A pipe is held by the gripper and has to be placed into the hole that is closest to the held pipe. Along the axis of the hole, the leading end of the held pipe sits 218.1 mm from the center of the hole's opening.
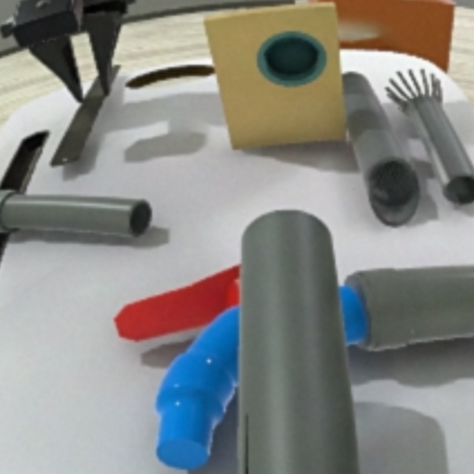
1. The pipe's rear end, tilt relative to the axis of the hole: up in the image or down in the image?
down
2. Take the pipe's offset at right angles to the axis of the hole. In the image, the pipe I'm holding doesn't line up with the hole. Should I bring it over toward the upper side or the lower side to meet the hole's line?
upper
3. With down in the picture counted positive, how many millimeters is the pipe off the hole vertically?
10 mm
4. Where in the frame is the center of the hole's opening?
(291, 59)
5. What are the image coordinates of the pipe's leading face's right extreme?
(332, 242)
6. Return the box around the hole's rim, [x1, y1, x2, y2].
[263, 36, 320, 81]
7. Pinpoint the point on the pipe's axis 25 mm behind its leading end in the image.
(289, 293)
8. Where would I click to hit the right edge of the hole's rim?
(320, 59)
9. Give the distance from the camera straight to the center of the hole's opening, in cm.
38.9 cm
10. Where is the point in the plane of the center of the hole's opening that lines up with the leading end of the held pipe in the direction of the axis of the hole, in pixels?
(284, 73)
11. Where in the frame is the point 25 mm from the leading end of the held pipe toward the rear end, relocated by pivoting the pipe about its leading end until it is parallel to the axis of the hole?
(287, 288)
